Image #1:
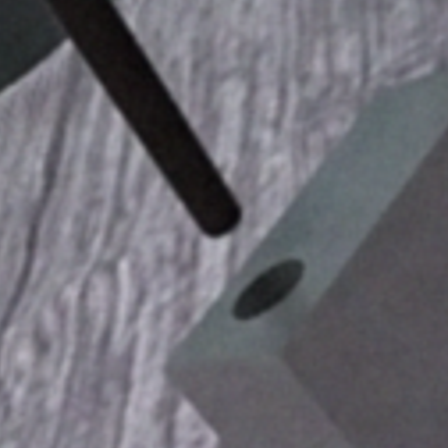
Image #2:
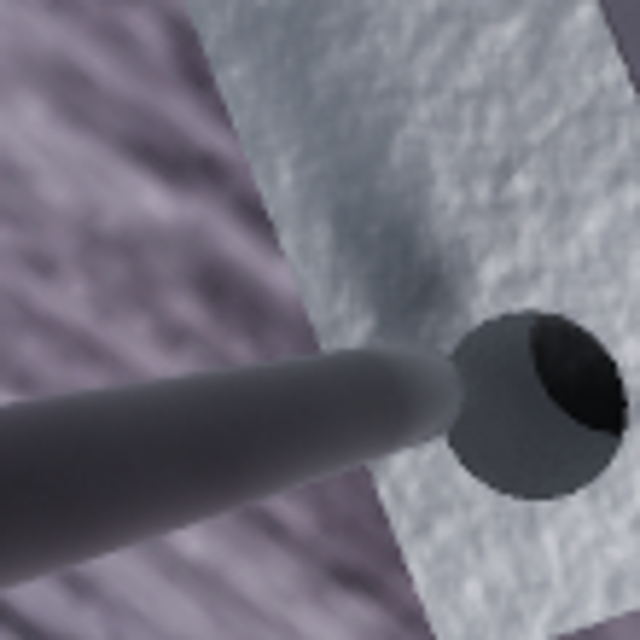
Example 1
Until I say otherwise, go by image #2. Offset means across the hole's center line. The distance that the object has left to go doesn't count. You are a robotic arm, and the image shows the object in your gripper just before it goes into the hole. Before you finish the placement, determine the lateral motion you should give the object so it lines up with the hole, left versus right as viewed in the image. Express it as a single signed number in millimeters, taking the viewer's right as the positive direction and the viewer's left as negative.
+3.2 mm
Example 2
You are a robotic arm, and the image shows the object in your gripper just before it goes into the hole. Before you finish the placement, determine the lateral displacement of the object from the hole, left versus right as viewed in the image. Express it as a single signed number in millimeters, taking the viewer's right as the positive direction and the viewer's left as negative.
-3.2 mm
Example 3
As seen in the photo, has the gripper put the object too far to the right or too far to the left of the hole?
It has put it too far to the left.
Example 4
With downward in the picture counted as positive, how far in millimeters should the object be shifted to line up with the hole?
+1.1 mm
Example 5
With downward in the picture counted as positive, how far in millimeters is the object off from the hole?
-1.1 mm
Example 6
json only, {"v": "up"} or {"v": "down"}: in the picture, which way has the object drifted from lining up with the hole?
{"v": "up"}
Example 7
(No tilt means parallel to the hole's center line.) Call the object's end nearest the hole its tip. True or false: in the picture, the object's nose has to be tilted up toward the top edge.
True
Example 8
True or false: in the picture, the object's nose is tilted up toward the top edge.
False
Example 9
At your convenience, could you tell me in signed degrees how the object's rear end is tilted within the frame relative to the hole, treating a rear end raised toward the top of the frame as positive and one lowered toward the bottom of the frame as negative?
+5°
